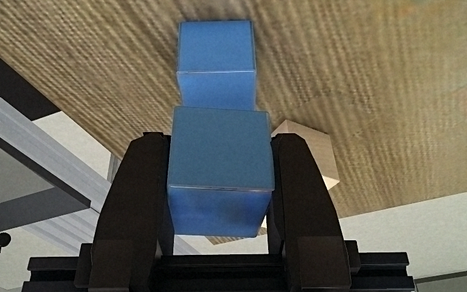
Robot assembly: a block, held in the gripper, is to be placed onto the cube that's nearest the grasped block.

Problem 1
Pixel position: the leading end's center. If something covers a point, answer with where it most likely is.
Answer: (217,136)
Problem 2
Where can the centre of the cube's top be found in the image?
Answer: (218,99)
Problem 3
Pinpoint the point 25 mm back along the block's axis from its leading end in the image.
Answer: (217,201)
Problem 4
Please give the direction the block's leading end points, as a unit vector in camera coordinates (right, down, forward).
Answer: [-0.01, -0.79, 0.61]
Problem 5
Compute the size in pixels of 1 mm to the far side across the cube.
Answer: 1.7
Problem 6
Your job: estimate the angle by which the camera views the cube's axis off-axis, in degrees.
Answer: 48 deg
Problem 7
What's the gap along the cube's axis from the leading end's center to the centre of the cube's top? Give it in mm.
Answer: 27 mm
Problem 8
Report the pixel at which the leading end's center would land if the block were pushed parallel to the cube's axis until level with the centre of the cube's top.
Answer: (217,78)
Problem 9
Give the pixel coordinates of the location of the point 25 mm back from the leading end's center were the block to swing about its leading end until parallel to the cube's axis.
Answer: (218,202)
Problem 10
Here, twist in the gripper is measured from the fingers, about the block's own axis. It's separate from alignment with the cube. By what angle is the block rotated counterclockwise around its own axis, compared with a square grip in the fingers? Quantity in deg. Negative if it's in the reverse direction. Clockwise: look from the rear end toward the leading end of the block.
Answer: -7
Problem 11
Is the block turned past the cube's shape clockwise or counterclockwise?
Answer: clockwise
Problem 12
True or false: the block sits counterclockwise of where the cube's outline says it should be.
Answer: False.
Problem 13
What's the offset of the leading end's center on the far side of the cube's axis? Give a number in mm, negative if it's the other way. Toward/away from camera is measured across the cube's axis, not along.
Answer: -11
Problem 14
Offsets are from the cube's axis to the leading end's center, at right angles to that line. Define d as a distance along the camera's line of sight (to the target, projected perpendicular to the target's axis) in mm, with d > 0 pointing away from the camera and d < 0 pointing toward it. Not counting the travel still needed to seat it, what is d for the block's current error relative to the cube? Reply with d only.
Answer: -11
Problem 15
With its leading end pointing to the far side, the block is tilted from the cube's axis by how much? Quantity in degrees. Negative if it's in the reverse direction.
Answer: +1
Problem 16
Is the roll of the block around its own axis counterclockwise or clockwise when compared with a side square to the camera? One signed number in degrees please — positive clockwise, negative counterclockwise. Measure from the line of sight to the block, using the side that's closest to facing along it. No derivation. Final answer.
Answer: +5
